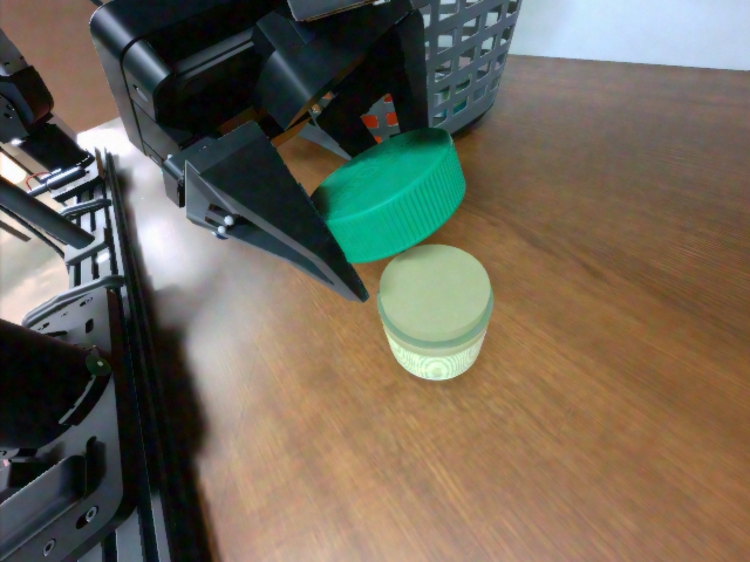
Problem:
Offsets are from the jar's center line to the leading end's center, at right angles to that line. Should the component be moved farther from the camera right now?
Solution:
No
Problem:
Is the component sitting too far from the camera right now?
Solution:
Yes
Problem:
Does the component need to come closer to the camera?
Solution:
Yes.
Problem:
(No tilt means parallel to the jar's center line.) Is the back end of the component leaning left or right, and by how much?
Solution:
Left, 16°
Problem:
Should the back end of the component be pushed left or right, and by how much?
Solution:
Right, 16°
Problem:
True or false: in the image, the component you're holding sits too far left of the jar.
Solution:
True
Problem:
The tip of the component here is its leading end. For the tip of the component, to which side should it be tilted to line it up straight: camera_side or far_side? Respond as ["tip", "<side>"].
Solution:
["tip", "far_side"]
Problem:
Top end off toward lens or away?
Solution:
away
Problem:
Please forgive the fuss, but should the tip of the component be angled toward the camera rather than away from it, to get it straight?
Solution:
No
